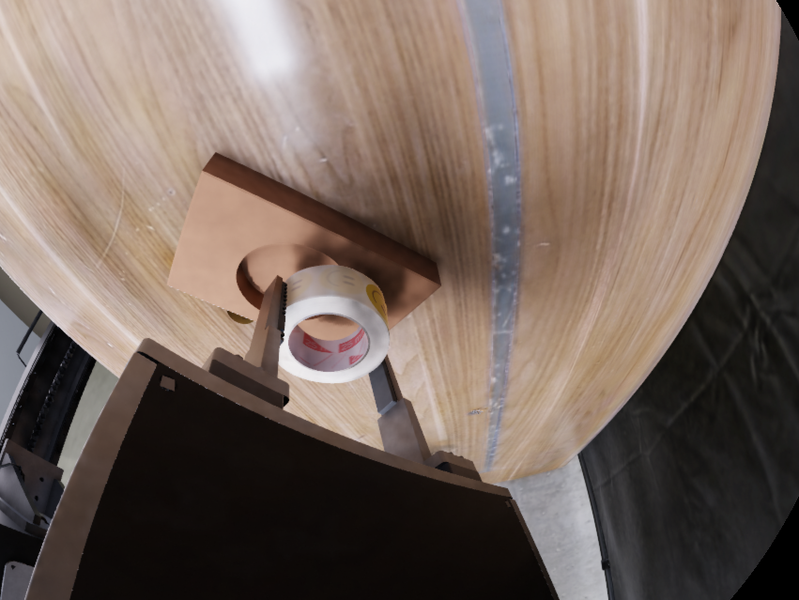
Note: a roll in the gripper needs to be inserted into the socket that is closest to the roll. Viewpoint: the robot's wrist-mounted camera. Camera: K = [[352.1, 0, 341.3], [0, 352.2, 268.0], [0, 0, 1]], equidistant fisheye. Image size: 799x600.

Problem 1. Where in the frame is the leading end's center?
(330, 310)

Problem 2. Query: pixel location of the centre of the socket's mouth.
(291, 286)

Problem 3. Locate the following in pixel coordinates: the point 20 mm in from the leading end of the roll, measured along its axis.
(329, 333)

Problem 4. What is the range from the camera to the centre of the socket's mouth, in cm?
22.2 cm

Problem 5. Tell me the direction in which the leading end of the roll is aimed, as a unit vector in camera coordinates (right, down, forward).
[0.01, -0.53, 0.85]

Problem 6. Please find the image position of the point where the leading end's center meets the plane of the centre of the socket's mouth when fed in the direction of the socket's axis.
(332, 290)

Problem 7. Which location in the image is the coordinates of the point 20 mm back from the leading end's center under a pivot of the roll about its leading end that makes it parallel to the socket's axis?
(328, 338)

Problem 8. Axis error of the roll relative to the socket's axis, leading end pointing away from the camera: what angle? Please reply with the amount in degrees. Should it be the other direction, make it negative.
12

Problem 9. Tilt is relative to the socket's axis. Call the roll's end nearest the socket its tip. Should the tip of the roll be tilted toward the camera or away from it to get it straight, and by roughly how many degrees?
Toward the camera, 12°

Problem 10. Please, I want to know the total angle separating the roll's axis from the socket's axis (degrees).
12°
